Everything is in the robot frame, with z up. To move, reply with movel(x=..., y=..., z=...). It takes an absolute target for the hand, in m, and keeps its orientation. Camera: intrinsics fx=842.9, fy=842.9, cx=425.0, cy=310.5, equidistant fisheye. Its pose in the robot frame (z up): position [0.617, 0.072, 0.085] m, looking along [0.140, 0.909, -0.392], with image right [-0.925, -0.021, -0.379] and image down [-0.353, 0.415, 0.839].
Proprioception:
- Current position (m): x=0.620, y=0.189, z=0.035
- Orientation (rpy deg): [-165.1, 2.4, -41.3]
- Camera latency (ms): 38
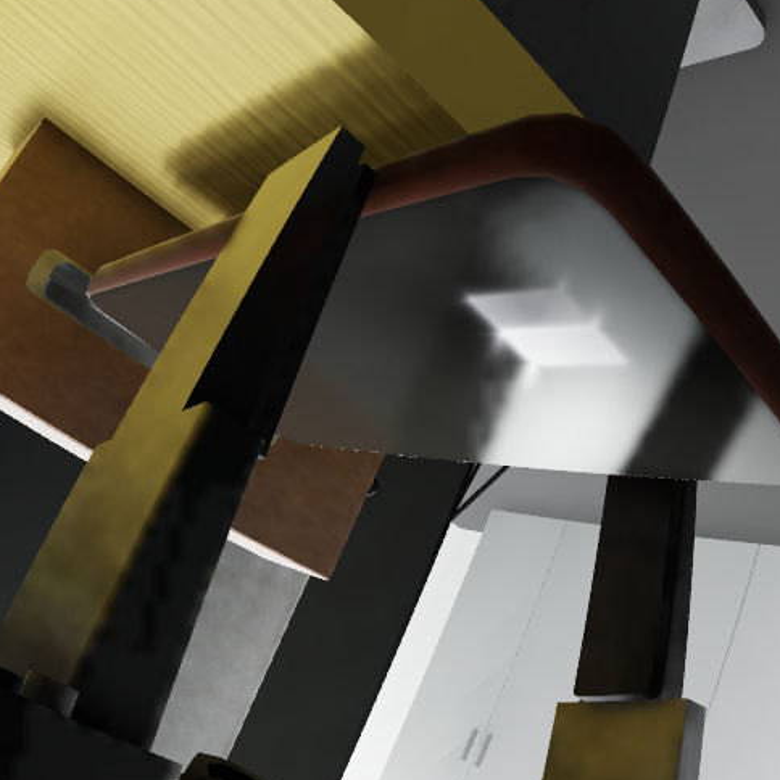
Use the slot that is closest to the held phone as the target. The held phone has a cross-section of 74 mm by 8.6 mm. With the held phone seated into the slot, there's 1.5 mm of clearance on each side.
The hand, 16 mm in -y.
movel(x=0.620, y=0.173, z=0.035)
